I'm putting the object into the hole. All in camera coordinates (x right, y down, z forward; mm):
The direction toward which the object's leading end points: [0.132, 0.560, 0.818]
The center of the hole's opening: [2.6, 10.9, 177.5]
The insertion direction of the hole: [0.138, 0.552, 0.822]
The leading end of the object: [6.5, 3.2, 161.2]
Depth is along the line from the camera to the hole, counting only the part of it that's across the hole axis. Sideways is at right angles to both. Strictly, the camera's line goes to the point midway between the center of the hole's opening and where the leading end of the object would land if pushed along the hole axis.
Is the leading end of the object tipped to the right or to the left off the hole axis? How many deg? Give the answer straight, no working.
0 degrees

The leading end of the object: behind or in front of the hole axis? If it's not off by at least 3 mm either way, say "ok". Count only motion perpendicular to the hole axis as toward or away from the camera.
in front

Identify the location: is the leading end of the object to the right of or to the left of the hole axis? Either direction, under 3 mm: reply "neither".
right

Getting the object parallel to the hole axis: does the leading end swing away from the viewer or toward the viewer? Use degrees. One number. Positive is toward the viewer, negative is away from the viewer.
0
